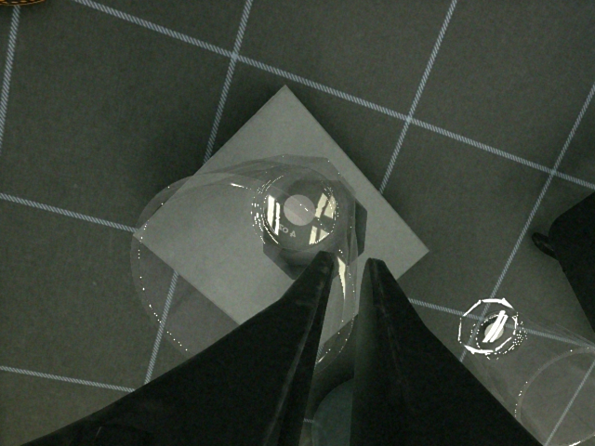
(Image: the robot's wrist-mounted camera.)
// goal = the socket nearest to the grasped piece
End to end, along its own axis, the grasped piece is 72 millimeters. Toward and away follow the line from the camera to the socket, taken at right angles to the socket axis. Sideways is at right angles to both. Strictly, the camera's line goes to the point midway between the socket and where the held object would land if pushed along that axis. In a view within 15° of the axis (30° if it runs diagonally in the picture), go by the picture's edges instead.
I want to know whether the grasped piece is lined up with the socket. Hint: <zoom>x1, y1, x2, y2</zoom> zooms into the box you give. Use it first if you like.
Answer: <zoom>180, 10, 490, 320</zoom>
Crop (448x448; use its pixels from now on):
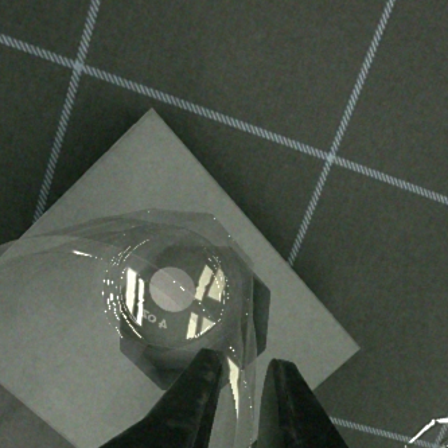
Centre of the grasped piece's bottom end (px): (178, 282)
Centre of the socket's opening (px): (195, 320)
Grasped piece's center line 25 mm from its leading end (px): (153, 313)
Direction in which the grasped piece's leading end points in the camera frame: [0.27, -0.36, 0.89]
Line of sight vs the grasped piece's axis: 24 degrees
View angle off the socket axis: 20 degrees
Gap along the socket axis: 16 mm
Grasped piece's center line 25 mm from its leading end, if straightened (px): (191, 304)

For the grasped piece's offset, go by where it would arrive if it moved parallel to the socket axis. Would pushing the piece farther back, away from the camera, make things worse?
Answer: No

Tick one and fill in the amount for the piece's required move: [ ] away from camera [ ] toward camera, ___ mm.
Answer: Away from camera, 19 mm
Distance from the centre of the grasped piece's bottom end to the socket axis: 19 mm
